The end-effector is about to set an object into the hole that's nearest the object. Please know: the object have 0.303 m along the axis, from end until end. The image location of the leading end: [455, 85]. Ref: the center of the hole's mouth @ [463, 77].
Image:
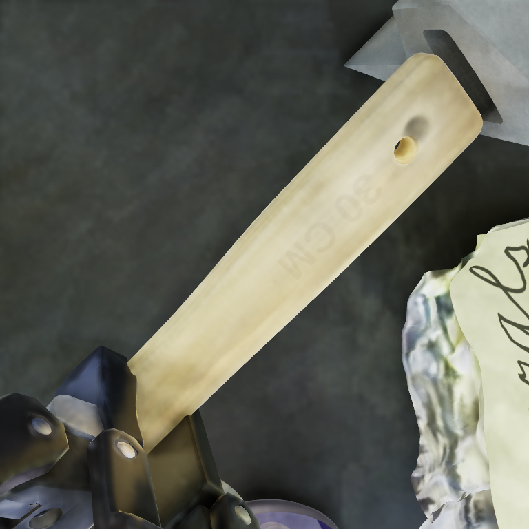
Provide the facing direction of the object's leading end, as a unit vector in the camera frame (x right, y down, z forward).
[0.70, -0.71, -0.11]

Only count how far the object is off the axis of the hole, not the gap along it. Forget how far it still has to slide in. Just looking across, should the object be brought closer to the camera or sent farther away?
farther away

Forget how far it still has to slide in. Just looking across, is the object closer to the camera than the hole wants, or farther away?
closer

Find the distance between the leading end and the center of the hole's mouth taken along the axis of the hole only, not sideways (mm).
3.1

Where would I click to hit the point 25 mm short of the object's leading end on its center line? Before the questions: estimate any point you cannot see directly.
[379, 162]

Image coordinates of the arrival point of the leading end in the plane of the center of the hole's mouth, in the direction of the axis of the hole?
[464, 75]

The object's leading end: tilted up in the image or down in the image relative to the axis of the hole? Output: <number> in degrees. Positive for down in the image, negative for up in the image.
-1

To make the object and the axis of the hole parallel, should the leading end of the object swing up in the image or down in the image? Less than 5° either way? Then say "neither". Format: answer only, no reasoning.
neither

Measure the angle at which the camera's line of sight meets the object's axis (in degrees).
72

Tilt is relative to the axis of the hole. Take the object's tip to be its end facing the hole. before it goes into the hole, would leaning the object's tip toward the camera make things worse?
yes

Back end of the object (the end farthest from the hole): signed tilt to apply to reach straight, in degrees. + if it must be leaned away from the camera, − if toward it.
-4°

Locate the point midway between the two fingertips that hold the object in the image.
[128, 399]
